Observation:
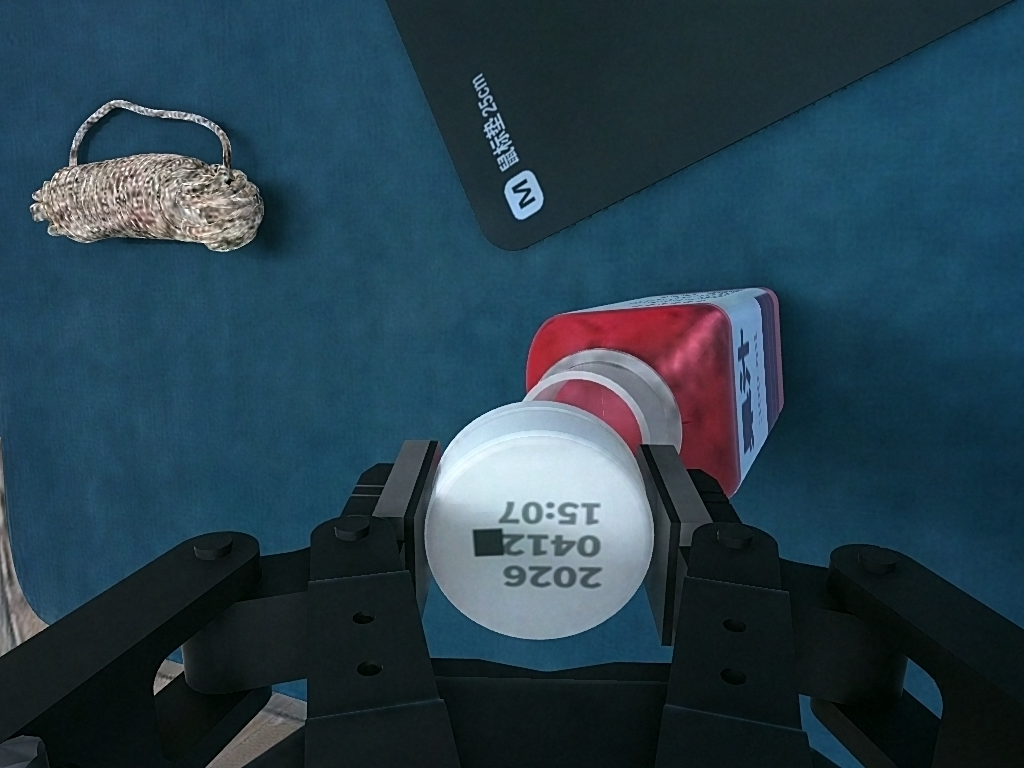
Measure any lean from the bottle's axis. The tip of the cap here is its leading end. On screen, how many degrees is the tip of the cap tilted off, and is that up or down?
7°, up
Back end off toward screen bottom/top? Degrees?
Toward screen bottom, 7°
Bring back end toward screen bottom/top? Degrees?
Toward screen top, 7°
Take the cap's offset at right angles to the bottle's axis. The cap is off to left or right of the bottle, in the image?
Right
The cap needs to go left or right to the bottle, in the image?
Left
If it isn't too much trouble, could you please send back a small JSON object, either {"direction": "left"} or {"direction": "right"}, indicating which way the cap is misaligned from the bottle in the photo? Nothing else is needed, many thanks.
{"direction": "right"}
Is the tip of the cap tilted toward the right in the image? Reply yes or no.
no
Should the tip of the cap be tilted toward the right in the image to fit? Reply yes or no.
yes
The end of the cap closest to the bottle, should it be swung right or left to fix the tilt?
It should be swung right.
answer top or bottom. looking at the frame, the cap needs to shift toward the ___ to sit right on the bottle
top
